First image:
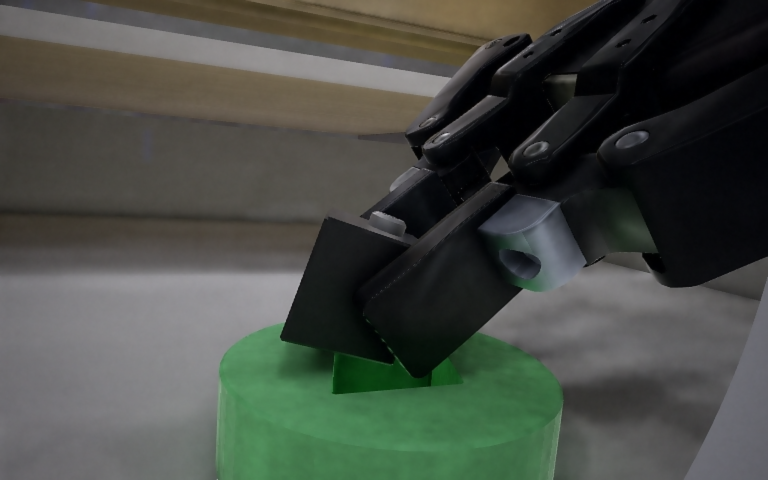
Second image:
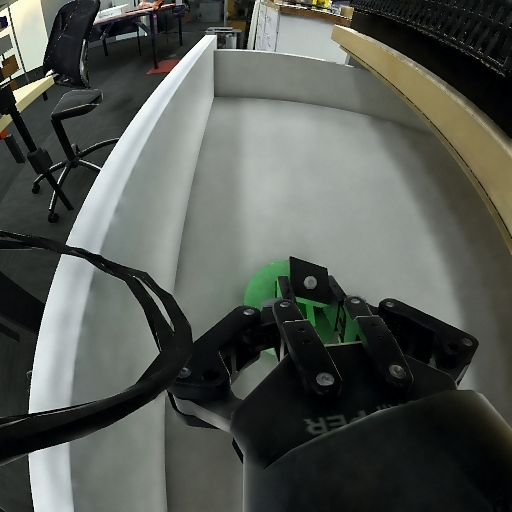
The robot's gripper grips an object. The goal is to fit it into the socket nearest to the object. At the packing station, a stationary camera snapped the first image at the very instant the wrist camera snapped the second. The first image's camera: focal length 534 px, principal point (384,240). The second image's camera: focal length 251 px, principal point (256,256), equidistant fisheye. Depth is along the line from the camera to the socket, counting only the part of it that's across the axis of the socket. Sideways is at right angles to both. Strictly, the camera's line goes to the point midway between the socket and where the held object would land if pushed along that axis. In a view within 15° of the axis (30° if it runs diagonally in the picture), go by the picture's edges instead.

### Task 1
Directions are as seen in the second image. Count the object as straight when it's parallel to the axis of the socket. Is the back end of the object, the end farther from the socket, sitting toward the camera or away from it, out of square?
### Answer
Toward the camera
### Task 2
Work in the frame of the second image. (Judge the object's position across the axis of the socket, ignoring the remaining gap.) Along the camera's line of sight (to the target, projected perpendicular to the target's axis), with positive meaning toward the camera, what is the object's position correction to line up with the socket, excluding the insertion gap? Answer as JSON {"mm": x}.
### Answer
{"mm": 12.5}
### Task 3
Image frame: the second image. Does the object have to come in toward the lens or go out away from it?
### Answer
in
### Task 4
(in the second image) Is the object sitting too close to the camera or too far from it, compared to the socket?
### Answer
Too far
